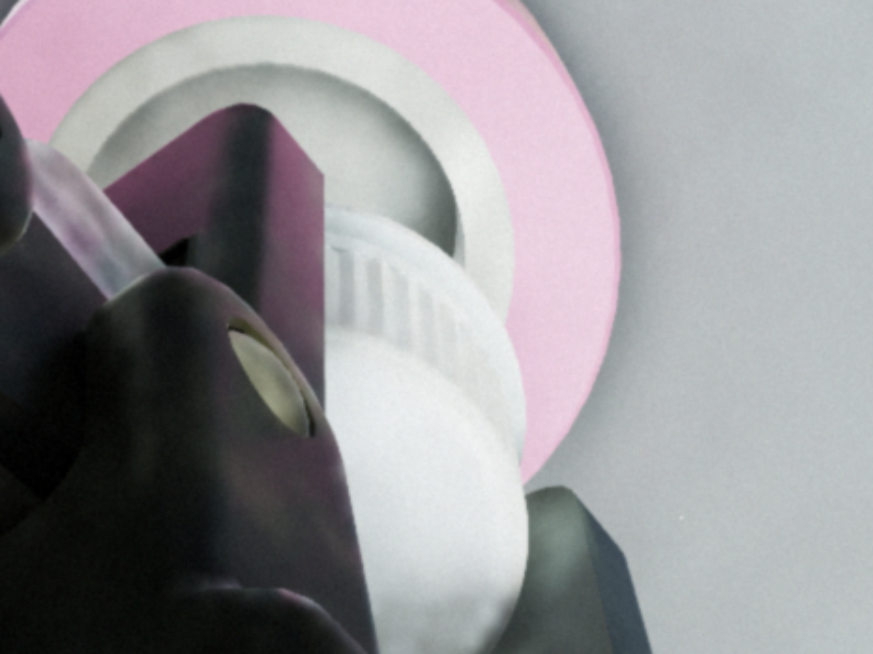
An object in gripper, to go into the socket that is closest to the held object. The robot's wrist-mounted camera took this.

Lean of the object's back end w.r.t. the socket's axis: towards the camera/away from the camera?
Away
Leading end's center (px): (293, 407)
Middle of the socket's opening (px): (265, 256)
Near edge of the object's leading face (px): (299, 195)
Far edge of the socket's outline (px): (260, 446)
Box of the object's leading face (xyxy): [69, 196, 523, 607]
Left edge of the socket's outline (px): (68, 248)
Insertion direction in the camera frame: [0.11, -0.14, 0.98]
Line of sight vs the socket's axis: 15.9°
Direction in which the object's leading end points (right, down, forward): [0.11, -0.26, 0.96]
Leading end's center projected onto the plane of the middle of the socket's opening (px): (294, 259)
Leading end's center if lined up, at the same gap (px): (257, 403)
